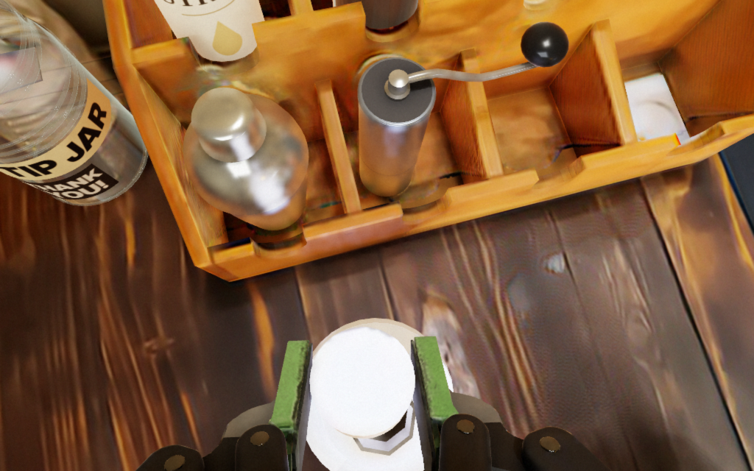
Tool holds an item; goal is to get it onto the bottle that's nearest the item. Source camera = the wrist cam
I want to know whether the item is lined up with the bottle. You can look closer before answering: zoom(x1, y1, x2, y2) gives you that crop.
zoom(280, 261, 490, 471)
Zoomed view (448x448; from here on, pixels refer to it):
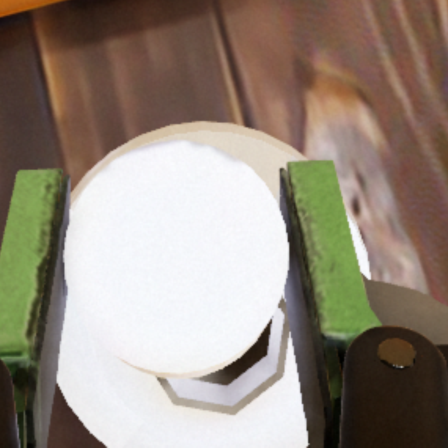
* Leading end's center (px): (179,268)

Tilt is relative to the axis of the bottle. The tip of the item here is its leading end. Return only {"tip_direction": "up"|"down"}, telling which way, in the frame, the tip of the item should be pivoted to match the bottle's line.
{"tip_direction": "up"}

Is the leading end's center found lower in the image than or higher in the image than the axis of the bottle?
Higher

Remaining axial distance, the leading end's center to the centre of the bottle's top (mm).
Unclear from nearly end-on: about 12 to 31 mm. A side view would help.
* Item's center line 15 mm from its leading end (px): (176,254)
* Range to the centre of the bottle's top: 18.3 cm
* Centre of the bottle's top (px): (215,332)
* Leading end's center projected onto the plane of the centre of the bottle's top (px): (179,261)
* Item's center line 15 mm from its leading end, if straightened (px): (179,277)
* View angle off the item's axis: 8 degrees
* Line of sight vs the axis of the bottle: 8 degrees
